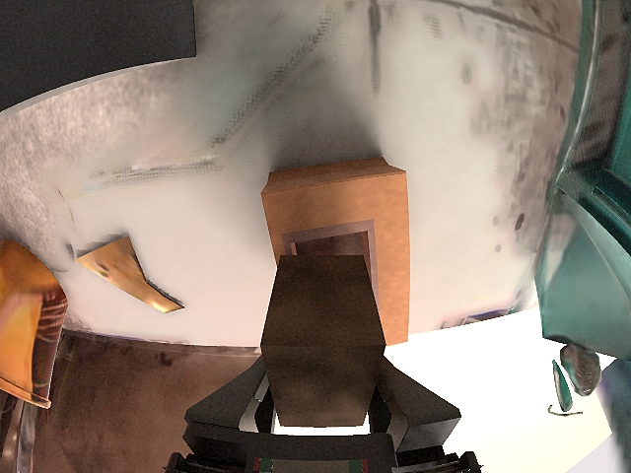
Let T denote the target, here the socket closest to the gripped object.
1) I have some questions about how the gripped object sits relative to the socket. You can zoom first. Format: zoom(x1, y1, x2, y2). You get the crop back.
zoom(130, 120, 430, 420)
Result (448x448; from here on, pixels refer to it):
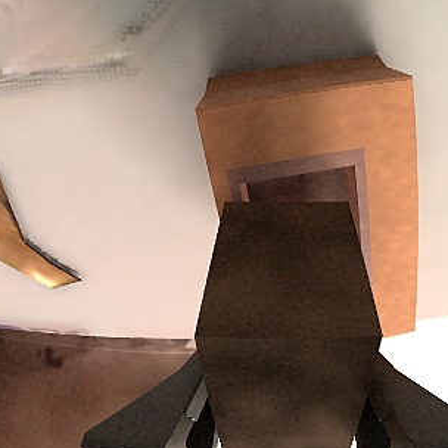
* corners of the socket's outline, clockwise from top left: (239, 184), (355, 165), (364, 308), (269, 324)
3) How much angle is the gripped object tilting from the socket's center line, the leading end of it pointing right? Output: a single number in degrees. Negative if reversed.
5
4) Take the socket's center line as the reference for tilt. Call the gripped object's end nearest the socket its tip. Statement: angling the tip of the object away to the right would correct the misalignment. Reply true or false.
false
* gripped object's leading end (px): (286, 277)
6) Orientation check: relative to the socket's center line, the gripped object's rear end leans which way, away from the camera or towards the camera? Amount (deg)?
away, 5°
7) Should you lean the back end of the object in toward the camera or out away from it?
toward
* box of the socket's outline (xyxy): [239, 165, 364, 324]
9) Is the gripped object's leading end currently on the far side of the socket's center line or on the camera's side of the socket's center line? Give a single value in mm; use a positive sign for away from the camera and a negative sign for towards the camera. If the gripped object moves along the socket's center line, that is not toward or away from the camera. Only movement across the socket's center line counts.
4
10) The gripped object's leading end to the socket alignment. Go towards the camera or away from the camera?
towards
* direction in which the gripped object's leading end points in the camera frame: [0.01, -0.45, 0.89]
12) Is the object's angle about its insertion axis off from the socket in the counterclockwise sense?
No.
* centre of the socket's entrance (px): (308, 253)
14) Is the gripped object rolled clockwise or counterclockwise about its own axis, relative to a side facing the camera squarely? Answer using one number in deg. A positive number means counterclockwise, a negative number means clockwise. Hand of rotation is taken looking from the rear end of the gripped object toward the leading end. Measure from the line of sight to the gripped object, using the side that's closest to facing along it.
-1
